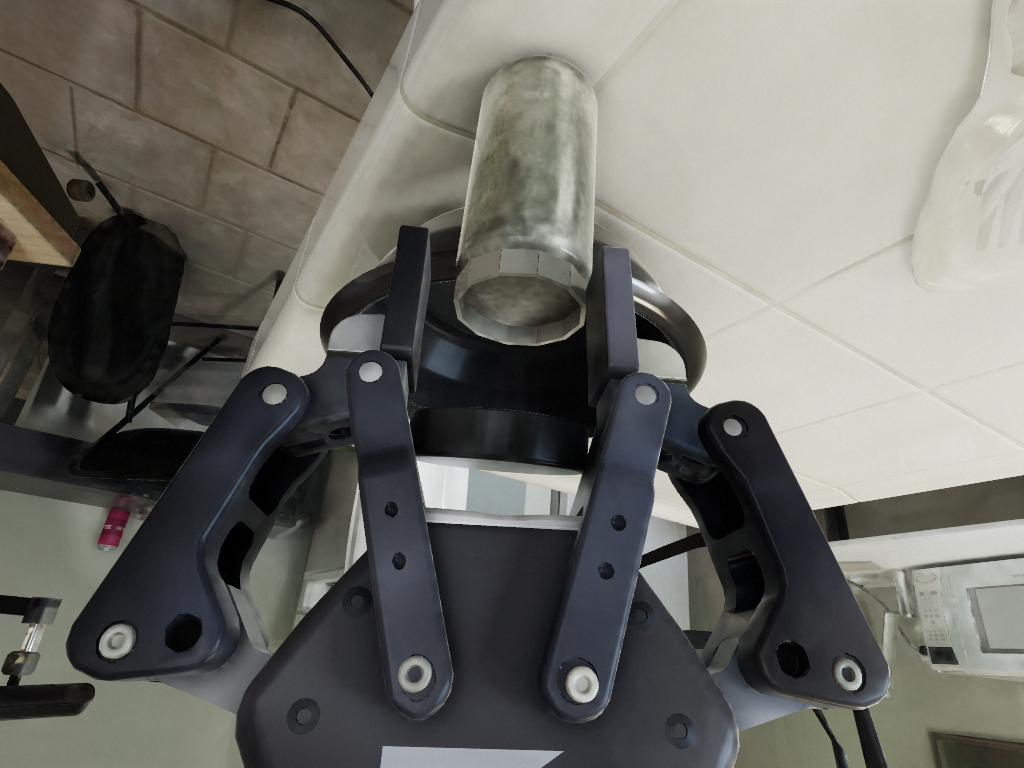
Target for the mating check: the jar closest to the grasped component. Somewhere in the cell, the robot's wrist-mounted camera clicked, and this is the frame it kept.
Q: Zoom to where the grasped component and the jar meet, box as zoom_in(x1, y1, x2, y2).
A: zoom_in(280, 90, 700, 510)
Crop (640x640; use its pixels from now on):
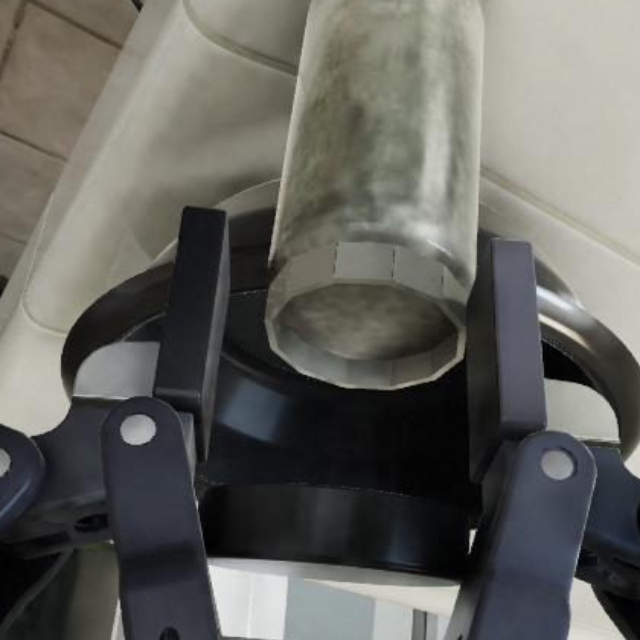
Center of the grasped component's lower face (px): (335, 506)
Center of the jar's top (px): (365, 339)
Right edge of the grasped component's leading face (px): (470, 519)
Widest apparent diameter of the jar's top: 202 px
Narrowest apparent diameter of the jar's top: 110 px
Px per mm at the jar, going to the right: 5.3
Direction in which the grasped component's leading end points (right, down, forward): [0.09, -0.98, 0.20]
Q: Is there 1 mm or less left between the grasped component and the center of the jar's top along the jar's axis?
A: No
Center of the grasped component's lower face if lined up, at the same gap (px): (349, 521)
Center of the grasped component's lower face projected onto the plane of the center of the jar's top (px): (353, 319)
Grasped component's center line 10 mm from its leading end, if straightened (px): (330, 564)
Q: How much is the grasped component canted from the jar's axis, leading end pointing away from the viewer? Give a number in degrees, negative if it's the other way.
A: -14
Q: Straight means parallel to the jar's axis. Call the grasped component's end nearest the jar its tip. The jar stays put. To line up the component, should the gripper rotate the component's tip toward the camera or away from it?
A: Rotate the tip 14° away from the camera.
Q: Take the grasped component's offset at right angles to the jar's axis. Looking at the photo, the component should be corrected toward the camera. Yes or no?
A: No
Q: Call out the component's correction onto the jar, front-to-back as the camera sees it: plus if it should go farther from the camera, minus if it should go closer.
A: +6 mm
